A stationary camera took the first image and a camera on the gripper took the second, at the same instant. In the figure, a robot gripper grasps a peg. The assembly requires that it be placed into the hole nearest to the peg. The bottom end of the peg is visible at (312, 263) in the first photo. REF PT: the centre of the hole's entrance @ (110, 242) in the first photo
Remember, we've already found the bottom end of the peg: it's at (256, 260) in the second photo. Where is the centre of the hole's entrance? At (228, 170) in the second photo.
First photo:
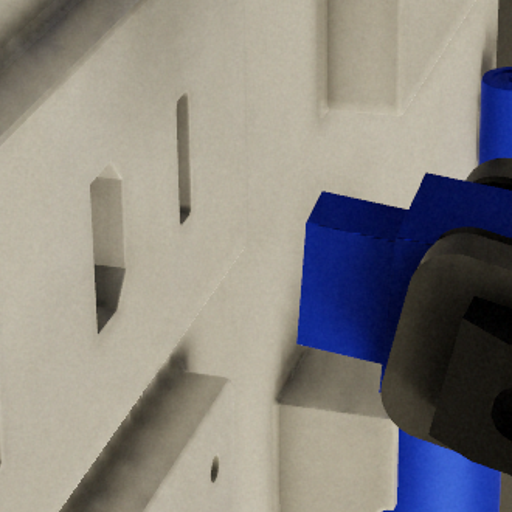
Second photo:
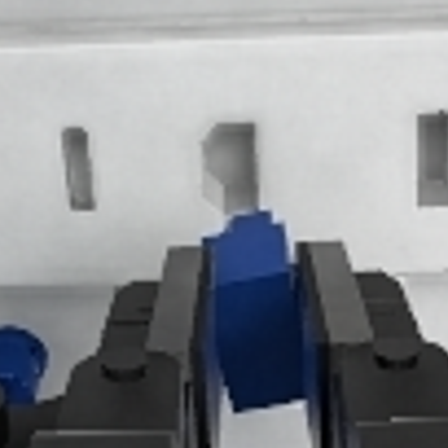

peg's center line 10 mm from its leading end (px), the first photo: (402, 283)
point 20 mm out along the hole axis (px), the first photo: (279, 262)
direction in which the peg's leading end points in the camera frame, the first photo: [-0.93, -0.22, 0.30]
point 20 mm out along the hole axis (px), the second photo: (227, 231)
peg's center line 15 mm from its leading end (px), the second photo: (258, 307)
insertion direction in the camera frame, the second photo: [-0.06, -0.41, 0.91]
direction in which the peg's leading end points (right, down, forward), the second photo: [-0.07, -0.30, 0.95]
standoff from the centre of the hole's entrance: 24.9 mm
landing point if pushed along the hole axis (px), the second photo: (253, 182)
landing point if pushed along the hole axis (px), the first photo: (95, 237)

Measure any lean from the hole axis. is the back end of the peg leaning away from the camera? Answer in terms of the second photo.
no

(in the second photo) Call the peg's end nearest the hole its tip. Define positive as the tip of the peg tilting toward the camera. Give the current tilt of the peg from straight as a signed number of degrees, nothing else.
-7

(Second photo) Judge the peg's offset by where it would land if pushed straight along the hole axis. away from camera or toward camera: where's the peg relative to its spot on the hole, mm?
away from camera, 2.4 mm

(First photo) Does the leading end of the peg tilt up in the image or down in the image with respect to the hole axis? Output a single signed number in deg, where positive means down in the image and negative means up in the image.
-6

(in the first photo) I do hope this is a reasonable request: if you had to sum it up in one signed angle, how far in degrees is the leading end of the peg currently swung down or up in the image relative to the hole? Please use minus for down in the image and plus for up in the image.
+6°
